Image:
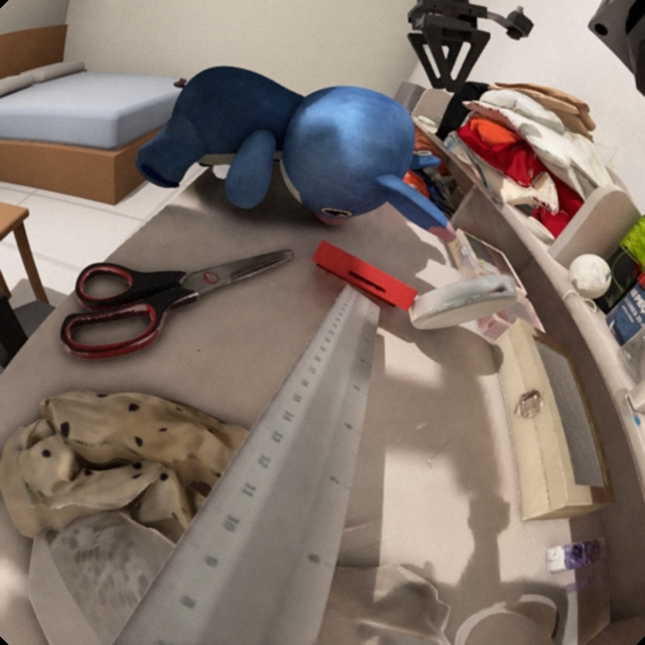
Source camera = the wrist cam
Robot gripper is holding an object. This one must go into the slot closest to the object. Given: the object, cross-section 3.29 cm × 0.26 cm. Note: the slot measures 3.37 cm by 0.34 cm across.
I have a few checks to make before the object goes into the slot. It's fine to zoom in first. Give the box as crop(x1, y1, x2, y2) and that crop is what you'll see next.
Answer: crop(310, 260, 430, 380)
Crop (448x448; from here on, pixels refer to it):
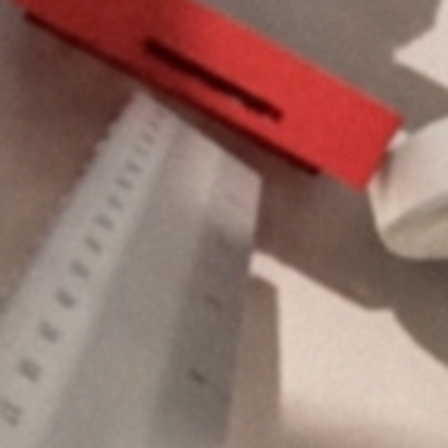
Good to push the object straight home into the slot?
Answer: No. Tilt the object's tail end 7 degrees right and 9 degrees up in the image, pivoting on its leading end. Turn it 7 degrees counterclockwise, as seen from its tail end. Move the object 3 mm right and 12 mm up in the image. Then slide it straight in.
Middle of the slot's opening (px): x=213, y=80
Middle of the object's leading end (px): x=196, y=137
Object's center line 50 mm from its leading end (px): x=171, y=210
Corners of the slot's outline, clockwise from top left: x=147, y=36, x=285, y=111, x=277, y=125, x=139, y=50
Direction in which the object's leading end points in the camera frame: [0.21, -0.33, 0.92]
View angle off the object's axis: 15 degrees
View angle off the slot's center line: 4 degrees
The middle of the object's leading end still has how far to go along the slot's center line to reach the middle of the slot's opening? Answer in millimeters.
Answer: Can't tell exactly when looking along the axis: probably 0 to 17 mm. A side view would help.
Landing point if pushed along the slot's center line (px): x=196, y=136
